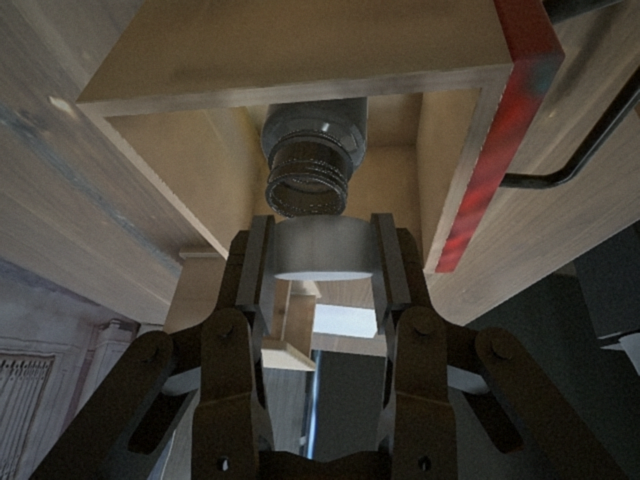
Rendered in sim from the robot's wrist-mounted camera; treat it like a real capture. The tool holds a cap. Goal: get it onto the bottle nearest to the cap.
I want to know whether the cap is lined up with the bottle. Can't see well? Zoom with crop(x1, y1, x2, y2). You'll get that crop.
crop(210, 140, 400, 330)
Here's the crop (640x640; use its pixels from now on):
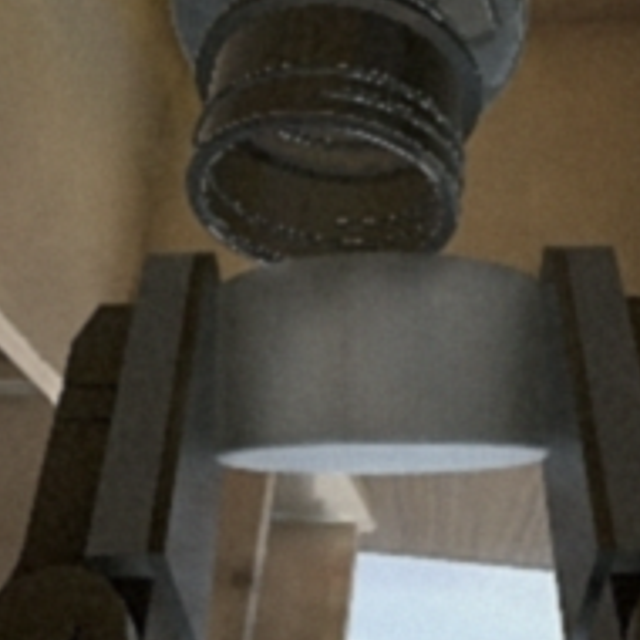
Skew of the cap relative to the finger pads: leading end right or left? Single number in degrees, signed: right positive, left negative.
0
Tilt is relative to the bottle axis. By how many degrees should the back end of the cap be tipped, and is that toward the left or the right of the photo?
7°, toward the left.
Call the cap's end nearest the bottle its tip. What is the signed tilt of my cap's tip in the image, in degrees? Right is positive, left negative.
-7°
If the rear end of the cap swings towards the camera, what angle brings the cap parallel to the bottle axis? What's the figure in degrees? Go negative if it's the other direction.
16
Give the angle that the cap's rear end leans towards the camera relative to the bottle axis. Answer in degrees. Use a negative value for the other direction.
-16
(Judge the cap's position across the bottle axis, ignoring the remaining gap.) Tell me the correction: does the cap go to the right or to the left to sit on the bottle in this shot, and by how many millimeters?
To the left, 8 millimeters
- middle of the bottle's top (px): (321, 212)
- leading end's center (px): (379, 296)
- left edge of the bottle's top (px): (182, 194)
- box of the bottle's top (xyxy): [183, 121, 459, 284]
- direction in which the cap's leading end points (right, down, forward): [-0.01, -0.98, 0.20]
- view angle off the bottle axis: 56 degrees
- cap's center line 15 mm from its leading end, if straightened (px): (366, 418)
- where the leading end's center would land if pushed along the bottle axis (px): (387, 217)
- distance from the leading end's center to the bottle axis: 8 mm
